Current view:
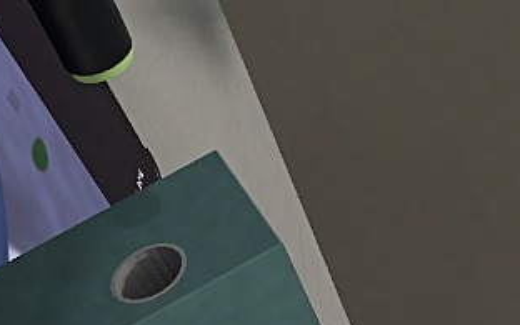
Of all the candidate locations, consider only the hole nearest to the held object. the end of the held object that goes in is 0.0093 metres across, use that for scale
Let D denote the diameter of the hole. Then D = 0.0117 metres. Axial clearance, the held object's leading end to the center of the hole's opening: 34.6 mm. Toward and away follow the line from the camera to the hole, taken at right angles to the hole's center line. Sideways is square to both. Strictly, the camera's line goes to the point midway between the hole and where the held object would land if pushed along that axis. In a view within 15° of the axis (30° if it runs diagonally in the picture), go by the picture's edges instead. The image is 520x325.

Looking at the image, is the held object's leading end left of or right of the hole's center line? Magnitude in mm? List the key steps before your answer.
Leading end at (102, 62), hole at (148, 272)
Gap along the axis ≈ 34.6 mm
Pushed straight in, it lands at (208, 253)
Its miss has a component of 61.8 px right
Scale that way ≈ 6.22 px/mm
Offset = 61.8 / 6.22 = 9.9 mm
Final answer: right, 9.9 mm
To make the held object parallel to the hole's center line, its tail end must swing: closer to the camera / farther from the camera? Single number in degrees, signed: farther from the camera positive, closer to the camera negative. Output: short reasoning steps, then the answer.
If it were straight, the held object would be seen about 66° from end-on
It's seen about 60° from end-on
Its tail end leans 66 - 60 = 6° closer to the camera, so its leading end points farther from the camera
Final answer: 6
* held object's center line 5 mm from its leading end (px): (85, 27)
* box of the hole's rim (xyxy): [115, 246, 181, 299]
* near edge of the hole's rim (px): (159, 292)
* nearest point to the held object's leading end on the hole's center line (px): (29, 88)
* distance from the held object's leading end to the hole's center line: 10.5 mm
